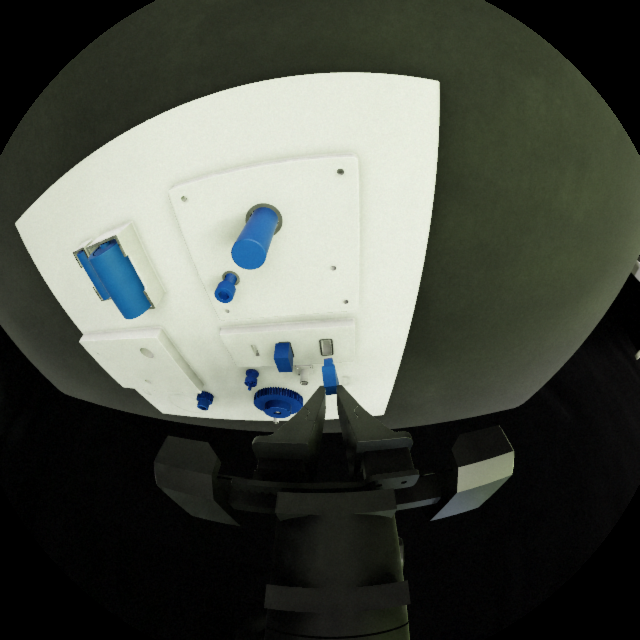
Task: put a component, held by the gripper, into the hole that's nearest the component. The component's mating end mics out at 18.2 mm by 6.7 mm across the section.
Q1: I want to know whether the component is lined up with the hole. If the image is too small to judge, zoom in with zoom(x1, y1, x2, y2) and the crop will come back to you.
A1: zoom(260, 330, 360, 430)
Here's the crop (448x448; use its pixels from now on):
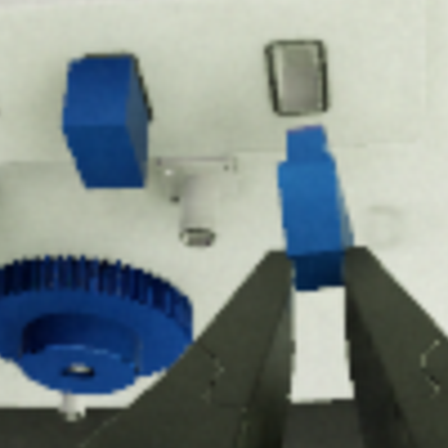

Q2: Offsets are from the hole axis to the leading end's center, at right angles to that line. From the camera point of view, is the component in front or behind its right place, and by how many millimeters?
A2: In front, 2.5 mm

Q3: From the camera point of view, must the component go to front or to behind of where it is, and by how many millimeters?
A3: To behind, 2.5 mm

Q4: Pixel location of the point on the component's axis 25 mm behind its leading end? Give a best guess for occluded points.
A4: (319, 267)

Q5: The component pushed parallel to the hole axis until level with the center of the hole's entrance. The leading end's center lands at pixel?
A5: (310, 70)

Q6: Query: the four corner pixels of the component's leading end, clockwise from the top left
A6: (285, 129), (323, 123), (341, 194), (306, 200)

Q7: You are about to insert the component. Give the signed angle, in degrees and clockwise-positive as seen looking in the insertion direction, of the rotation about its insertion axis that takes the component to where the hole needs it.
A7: +7°

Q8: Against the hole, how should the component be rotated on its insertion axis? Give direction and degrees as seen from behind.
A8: Clockwise 7°

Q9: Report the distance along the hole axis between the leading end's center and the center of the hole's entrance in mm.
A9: 21.6 mm

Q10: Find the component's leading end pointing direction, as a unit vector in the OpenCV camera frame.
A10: [0.00, -0.54, 0.84]

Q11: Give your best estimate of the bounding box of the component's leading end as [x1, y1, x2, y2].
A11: [285, 123, 341, 200]

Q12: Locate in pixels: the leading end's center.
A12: (314, 162)

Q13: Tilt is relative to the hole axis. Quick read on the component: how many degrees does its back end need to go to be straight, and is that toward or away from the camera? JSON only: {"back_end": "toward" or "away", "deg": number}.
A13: {"back_end": "away", "deg": 12}
